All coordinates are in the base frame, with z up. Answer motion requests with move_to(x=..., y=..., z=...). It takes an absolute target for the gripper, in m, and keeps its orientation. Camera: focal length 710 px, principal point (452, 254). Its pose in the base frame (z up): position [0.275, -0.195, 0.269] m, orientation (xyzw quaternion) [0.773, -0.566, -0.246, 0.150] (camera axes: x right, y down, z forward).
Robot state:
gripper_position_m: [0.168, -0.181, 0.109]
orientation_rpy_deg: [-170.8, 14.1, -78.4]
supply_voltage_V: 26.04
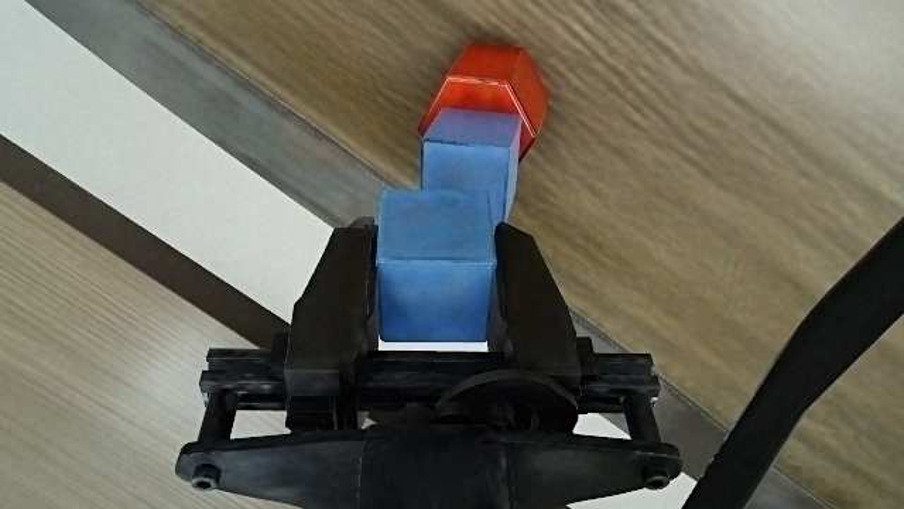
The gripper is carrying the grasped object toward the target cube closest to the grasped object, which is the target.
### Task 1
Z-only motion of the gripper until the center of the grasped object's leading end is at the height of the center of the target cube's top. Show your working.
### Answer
Now at [0.168, -0.181, 0.109]
Move by [0.000, 0.000, -0.027]
x: 0.168 + 0.000 = 0.168
y: -0.181 + 0.000 = -0.181
z: 0.109 - 0.027 = 0.082
So: move_to(x=0.168, y=-0.181, z=0.082)
